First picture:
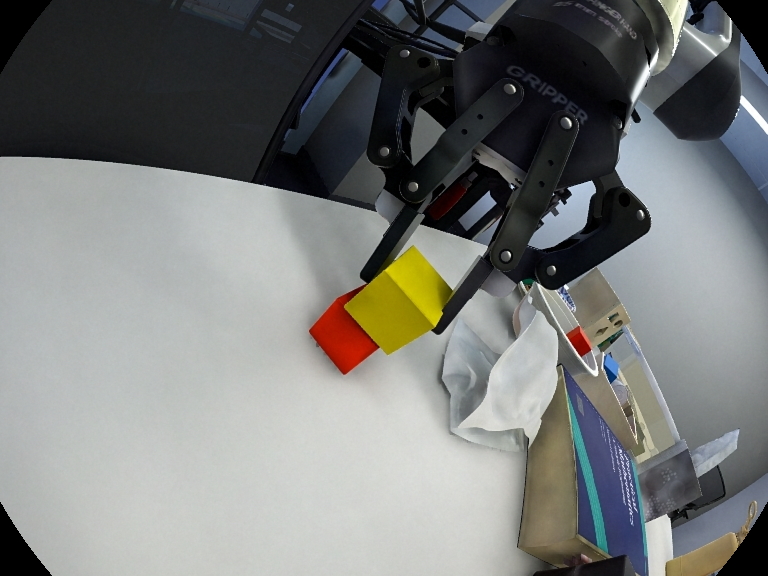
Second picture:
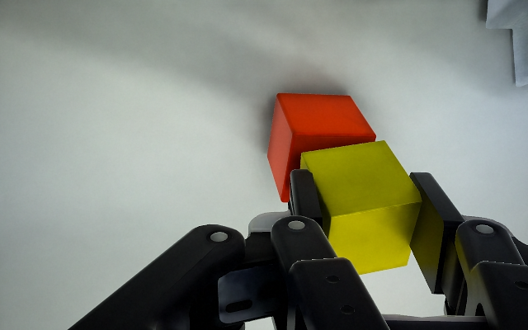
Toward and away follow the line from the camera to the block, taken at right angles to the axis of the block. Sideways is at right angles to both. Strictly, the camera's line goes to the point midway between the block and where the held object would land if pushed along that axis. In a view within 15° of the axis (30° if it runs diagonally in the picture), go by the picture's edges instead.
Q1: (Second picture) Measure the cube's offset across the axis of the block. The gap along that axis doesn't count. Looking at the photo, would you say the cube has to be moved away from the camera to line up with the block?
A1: No
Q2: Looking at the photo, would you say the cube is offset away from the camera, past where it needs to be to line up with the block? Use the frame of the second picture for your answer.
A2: Yes
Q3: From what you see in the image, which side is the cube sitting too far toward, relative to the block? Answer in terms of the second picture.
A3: The right
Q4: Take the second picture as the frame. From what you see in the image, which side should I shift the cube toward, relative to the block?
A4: The left
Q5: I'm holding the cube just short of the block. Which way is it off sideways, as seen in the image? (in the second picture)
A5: Right.
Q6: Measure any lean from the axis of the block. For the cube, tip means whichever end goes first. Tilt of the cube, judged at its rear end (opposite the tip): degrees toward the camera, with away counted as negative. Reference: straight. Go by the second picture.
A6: -6.1°
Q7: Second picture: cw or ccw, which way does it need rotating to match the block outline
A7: cw
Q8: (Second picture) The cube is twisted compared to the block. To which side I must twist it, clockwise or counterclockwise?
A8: Clockwise
